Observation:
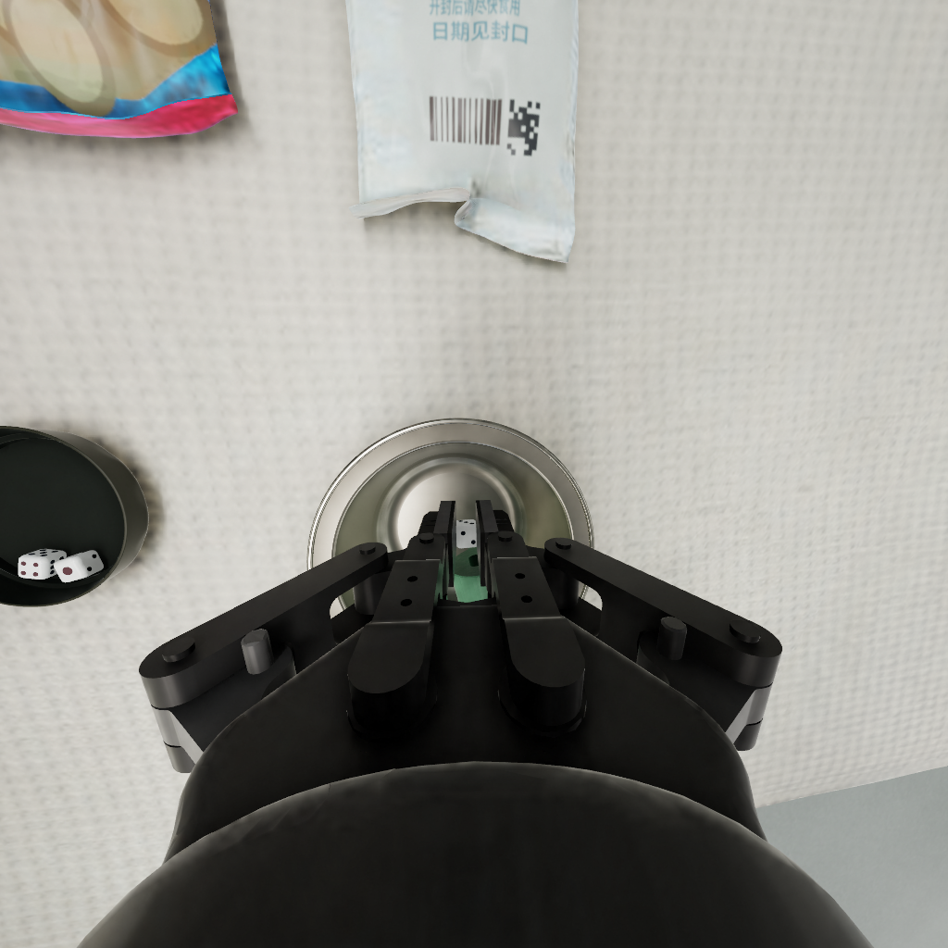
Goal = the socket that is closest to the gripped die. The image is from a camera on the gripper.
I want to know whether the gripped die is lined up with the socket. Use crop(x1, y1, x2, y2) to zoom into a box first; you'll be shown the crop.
crop(420, 490, 520, 590)
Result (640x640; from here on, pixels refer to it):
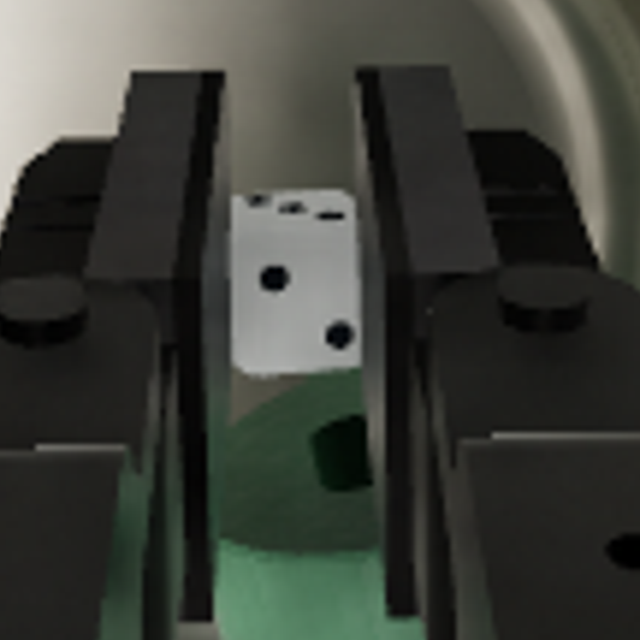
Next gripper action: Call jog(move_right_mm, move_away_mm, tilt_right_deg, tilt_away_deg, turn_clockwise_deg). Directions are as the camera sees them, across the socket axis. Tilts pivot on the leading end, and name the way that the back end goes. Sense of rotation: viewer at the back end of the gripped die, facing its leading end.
jog(5.4, -2.1, -13, 0, 3)
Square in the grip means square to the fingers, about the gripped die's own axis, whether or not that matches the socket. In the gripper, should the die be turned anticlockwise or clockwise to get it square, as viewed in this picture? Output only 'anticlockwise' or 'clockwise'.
clockwise
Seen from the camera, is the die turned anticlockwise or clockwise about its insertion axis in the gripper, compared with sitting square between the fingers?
Anticlockwise
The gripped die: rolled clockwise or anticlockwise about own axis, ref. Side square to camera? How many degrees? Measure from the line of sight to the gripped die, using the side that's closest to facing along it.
Anticlockwise, 9°
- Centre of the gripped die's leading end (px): (296, 351)
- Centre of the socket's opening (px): (394, 439)
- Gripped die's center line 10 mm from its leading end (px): (293, 224)
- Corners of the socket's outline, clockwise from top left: (304, 429), (459, 384), (491, 450), (324, 499)
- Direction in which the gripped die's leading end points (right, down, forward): [0.02, 0.98, 0.18]
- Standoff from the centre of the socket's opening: 7.9 mm
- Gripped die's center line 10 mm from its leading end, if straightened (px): (263, 228)
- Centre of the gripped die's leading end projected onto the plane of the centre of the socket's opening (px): (322, 447)
